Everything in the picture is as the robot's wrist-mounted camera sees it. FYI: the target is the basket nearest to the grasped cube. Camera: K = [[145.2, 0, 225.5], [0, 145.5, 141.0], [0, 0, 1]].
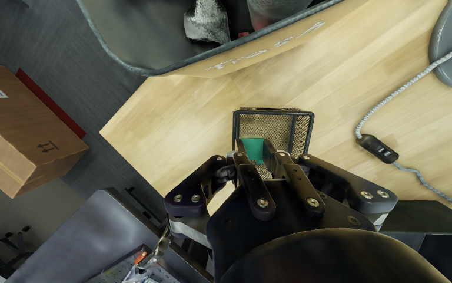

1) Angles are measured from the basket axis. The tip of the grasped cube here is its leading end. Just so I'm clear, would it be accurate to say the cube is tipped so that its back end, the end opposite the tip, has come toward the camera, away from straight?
Yes
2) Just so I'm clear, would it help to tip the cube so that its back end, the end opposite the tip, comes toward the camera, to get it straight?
No
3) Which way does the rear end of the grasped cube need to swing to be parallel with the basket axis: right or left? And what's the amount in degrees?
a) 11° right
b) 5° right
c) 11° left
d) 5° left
c
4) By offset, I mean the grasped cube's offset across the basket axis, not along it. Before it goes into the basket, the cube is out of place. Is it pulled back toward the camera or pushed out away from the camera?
Pulled back
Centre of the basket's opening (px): (268, 152)
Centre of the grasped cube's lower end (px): (248, 145)
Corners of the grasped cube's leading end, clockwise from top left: (238, 135), (258, 135), (257, 154), (238, 154)
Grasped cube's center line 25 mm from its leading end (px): (252, 149)
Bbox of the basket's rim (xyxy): [234, 114, 311, 187]
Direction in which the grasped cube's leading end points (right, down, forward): [-0.03, -0.18, 0.98]
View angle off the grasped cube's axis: 16°
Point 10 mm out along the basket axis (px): (269, 155)
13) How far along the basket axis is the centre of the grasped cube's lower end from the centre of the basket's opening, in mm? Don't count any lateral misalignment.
Unclear at this size: roughly 0 to 18 mm. A closer look would help.
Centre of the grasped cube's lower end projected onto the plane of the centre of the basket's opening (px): (248, 142)
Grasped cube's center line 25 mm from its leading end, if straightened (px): (248, 152)
